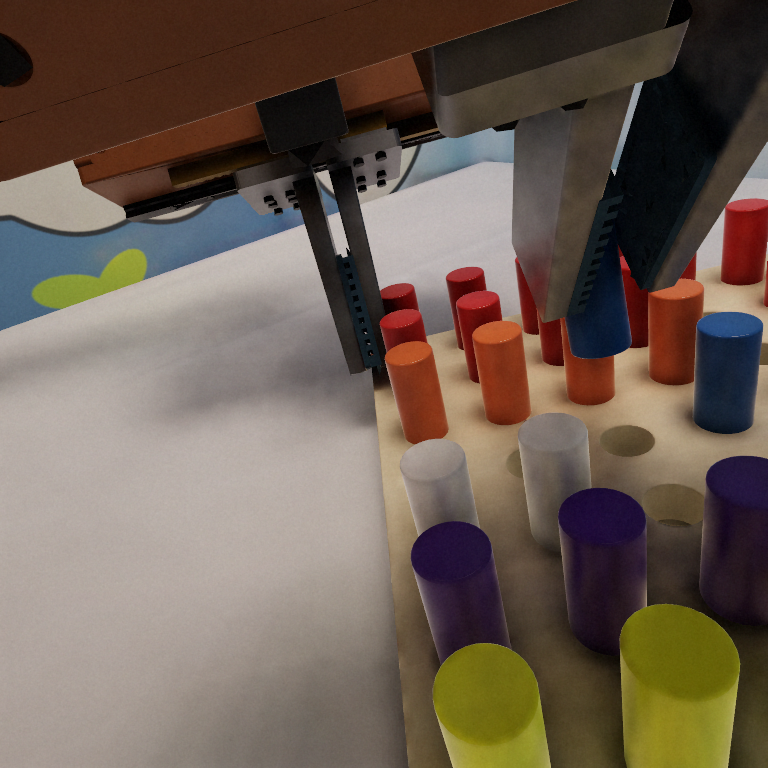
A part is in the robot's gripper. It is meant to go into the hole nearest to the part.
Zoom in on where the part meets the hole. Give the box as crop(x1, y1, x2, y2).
crop(420, 250, 710, 540)
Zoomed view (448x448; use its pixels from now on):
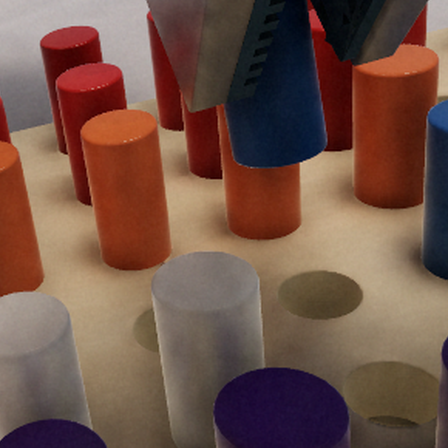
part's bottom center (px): (279, 152)
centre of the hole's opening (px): (319, 293)
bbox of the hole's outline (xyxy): [277, 270, 361, 318]
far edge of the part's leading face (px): (280, 136)
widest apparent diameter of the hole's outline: 85 px
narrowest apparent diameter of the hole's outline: 48 px
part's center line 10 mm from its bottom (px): (269, 93)
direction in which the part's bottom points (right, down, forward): [0.28, 0.91, 0.32]
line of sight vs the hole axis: 53°
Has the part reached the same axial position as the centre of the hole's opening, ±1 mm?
no
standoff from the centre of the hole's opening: 30.5 mm
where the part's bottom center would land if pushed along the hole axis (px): (287, 302)
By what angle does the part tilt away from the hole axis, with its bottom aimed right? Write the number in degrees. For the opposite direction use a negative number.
+6
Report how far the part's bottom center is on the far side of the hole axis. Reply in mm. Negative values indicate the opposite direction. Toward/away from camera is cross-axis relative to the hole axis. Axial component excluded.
-2.8
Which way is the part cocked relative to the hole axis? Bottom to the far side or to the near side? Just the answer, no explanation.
near side
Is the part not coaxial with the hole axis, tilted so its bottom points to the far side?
no
